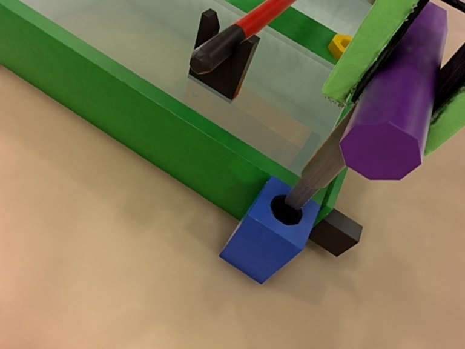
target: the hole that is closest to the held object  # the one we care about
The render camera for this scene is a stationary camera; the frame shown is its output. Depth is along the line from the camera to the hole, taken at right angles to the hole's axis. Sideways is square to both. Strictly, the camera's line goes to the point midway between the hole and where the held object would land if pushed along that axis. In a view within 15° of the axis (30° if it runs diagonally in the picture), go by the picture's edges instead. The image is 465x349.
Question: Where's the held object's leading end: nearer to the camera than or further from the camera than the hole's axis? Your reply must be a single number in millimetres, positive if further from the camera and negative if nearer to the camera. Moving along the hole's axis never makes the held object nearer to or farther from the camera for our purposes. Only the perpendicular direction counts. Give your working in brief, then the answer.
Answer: Lower end at [292, 201], hole at [286, 209]
Gap along the axis ≈ 1.8 mm
Pushed straight in, it lands at [290, 203]
Its miss has a component of 7.3 px further from the camera
Scale that way ≈ 1.63 px/mm
Offset = 7.3 / 1.63 = 4.5 mm
=> 4.5
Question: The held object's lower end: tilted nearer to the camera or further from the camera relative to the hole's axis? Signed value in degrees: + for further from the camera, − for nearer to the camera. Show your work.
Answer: If it were straight, the held object would be seen about 42° from end-on
It's seen about 38° from end-on
Its rear end leans 42 - 38 = 4° nearer to the camera, so its lower end points further from the camera
=> 4
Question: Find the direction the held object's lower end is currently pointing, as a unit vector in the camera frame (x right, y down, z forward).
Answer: [-0.25, 0.53, 0.81]
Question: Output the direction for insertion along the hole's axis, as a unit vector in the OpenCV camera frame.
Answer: [-0.29, 0.57, 0.77]
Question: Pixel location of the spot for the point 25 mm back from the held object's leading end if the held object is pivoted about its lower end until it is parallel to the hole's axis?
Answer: [320, 170]
